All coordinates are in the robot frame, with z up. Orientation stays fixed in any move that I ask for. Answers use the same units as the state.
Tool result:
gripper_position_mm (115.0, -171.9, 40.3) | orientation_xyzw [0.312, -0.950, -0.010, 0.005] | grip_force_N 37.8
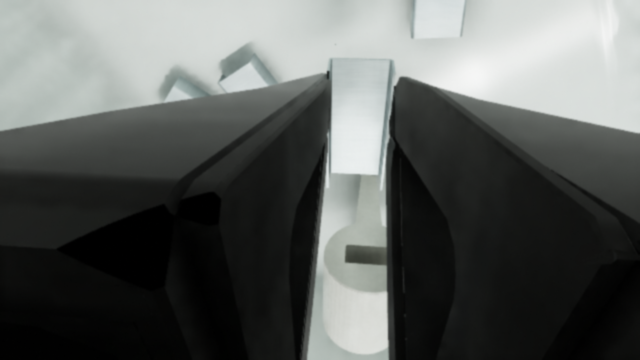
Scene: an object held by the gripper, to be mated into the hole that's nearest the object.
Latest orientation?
[0.312, -0.950, -0.010, 0.005]
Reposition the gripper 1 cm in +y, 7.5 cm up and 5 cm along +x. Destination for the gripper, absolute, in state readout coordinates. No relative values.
(165.0, -161.9, 115.3)
